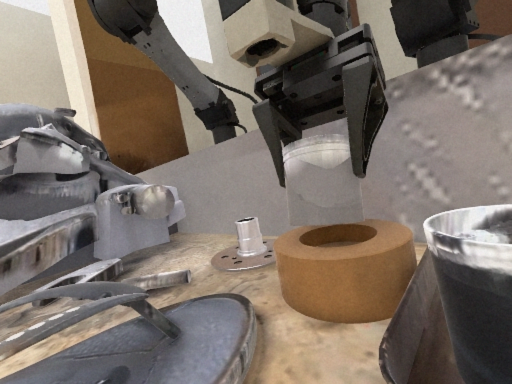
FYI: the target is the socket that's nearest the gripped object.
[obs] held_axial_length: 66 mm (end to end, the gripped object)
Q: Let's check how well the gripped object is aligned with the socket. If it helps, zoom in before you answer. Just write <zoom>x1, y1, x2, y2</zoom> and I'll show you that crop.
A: <zoom>260, 120, 410, 270</zoom>
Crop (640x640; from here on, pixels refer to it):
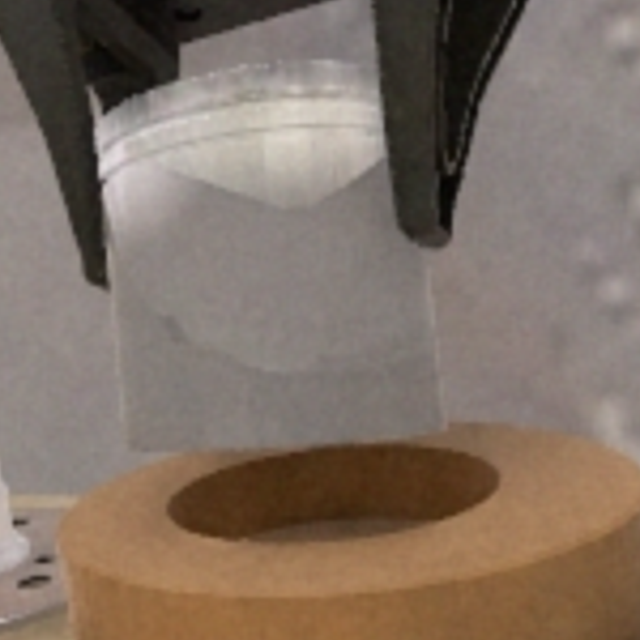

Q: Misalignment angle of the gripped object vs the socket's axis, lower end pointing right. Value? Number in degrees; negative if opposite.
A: -3

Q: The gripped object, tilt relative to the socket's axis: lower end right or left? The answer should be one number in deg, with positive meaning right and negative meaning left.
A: -3

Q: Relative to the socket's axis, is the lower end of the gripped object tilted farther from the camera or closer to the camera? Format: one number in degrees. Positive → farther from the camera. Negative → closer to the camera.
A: -11

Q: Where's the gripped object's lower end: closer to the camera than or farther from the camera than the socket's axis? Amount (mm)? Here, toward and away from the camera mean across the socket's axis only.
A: Can't tell exactly from this view: somewhere between 8.0 mm closer and 4.0 mm farther. I'd look again from closer, or from another side.

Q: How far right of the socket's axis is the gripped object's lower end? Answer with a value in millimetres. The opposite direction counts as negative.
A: -6.6

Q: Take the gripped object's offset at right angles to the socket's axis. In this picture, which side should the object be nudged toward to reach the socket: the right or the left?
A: It should be nudged toward the right.
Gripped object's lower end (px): [279, 439]
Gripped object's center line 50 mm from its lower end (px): [252, 179]
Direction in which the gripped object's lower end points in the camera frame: [0.07, 0.99, -0.11]
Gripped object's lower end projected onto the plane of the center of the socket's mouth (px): [288, 489]
